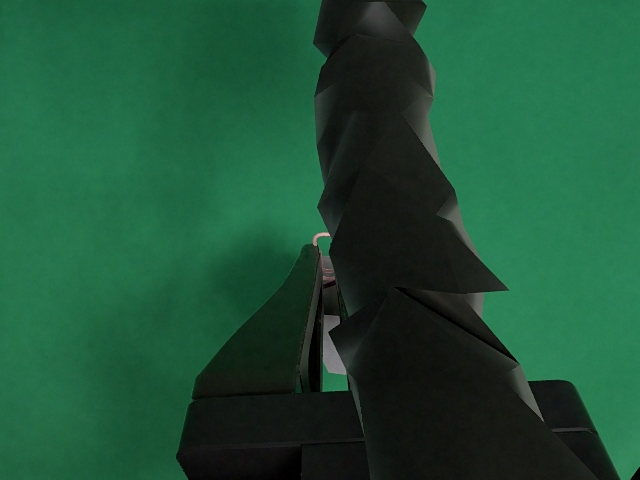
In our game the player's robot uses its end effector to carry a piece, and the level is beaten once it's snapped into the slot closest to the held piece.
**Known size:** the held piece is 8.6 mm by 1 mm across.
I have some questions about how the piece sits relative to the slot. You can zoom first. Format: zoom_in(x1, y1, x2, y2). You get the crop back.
zoom_in(260, 210, 370, 320)
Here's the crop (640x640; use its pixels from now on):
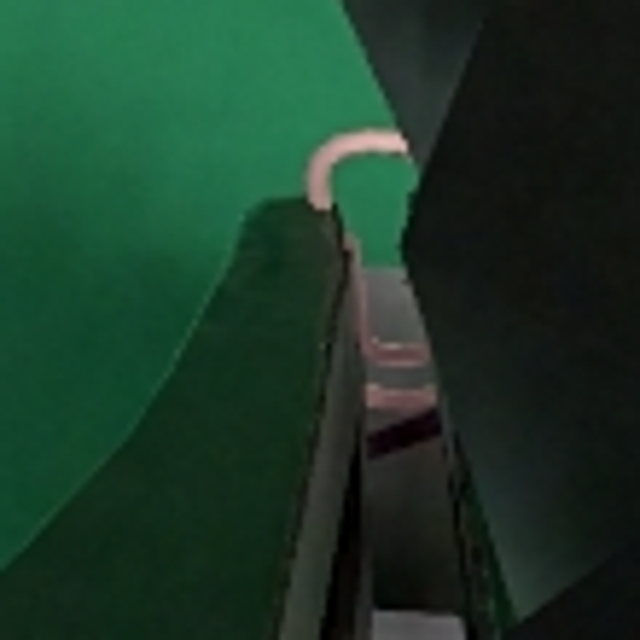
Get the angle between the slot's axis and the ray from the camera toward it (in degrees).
44.7
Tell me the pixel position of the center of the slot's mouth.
(416, 429)
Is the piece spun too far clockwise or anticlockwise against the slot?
clockwise
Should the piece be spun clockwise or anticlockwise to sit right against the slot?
anticlockwise
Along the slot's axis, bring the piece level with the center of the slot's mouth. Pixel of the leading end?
(412, 412)
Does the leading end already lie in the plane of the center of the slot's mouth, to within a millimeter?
yes
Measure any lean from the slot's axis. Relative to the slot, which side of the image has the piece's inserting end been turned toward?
Left
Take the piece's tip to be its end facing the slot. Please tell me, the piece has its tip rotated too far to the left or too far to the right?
Too far to the left.
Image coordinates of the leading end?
(409, 405)
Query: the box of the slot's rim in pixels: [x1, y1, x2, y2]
[342, 394, 491, 465]
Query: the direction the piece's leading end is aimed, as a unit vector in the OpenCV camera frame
[0.07, 0.58, 0.81]
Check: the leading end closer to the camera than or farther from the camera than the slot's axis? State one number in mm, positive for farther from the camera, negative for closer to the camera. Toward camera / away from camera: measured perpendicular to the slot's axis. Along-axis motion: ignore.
1.6
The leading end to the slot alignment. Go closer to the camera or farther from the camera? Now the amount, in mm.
1.6 mm closer
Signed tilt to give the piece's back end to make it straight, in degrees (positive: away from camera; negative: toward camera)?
+15.5°
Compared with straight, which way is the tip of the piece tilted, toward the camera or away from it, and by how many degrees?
Away from the camera, 15.5°
